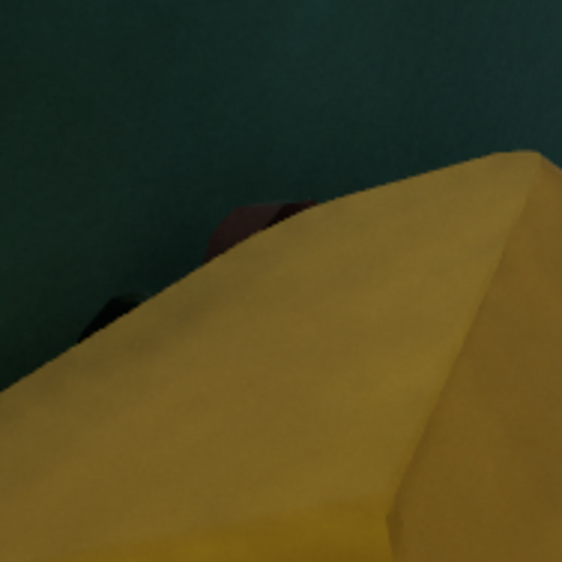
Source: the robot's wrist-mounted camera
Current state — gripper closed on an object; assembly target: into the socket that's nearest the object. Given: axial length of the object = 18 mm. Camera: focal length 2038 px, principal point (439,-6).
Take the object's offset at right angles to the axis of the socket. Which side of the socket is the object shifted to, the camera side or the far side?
The far side, 0.8 mm.
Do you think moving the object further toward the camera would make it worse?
No
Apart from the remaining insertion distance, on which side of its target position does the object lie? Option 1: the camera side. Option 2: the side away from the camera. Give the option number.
2
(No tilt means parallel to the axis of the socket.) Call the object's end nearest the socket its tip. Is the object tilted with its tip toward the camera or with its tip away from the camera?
It's tilted 9.5° with its tip away from the camera.
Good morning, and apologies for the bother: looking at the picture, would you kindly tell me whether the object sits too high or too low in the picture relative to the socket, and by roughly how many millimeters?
Too high, by 5.9 mm
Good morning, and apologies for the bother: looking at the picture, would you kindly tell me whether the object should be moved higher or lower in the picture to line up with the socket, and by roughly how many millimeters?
Lower, by 5.9 mm
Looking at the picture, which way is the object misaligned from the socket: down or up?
Up
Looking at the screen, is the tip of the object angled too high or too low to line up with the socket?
Too low
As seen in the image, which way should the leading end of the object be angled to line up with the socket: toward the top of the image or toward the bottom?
top
